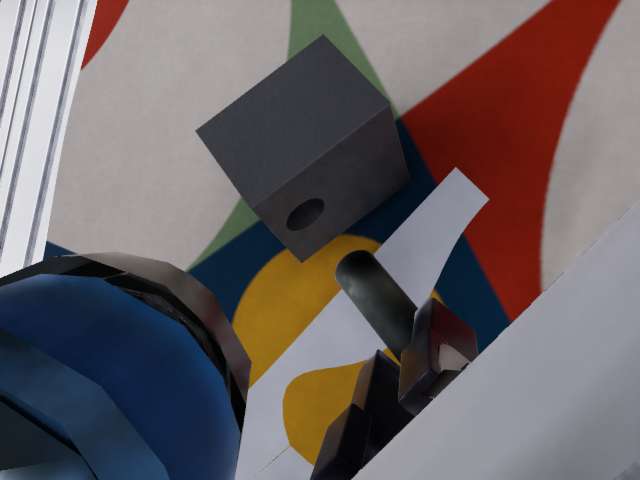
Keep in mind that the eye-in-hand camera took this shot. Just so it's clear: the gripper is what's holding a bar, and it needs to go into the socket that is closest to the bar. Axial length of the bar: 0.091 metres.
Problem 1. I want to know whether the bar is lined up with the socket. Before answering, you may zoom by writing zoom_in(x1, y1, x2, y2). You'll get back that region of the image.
zoom_in(200, 110, 480, 390)
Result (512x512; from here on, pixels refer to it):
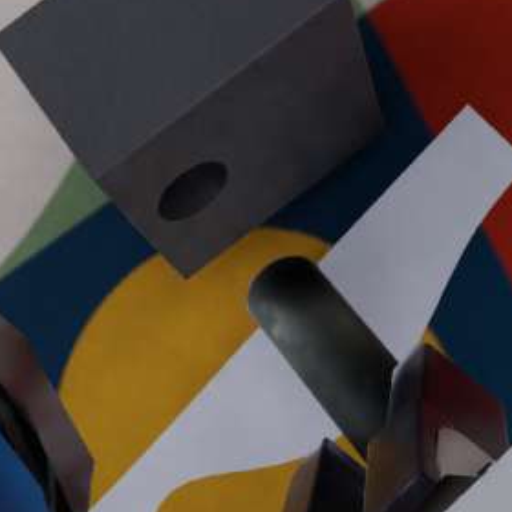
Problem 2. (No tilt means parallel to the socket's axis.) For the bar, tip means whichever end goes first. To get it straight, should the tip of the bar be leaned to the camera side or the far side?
Lean it 5° to the camera side.
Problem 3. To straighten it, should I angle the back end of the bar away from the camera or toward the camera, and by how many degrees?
Away from the camera, 5 degrees
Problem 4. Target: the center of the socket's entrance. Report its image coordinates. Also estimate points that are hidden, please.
(193, 191)
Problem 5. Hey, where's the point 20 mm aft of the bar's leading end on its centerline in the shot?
(331, 349)
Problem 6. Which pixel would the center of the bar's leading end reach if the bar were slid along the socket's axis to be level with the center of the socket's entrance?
(198, 181)
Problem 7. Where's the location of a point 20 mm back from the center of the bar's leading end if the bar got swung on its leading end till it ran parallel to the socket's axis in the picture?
(331, 353)
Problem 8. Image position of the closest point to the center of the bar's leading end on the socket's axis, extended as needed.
(262, 282)
